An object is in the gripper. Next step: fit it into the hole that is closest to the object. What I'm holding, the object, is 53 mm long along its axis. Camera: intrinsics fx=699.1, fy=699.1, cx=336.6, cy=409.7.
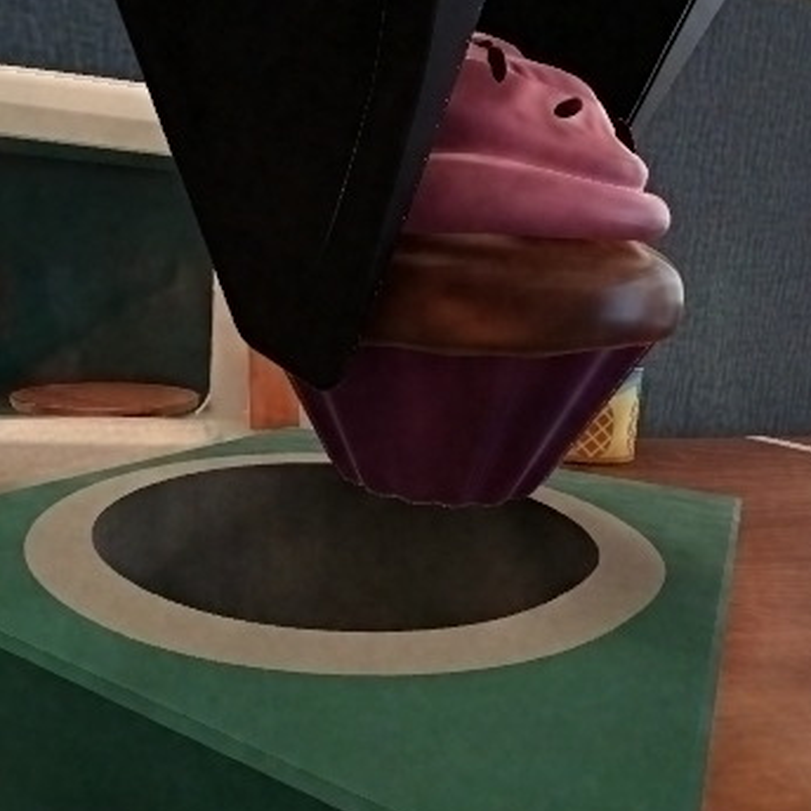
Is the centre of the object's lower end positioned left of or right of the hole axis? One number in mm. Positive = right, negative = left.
11
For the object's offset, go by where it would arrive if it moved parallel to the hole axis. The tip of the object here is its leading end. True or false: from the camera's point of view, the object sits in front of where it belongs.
False
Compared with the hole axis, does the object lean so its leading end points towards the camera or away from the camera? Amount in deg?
Away, 4 degrees
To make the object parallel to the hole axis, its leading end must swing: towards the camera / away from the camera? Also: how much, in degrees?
Towards, 4 degrees
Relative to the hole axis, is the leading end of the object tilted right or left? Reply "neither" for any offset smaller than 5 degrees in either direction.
neither
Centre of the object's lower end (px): (435, 473)
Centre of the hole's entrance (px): (345, 519)
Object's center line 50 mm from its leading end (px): (469, 63)
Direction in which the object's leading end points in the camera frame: [-0.05, 0.97, 0.24]
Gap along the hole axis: 4 mm
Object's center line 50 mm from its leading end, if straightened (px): (462, 72)
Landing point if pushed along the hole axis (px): (433, 500)
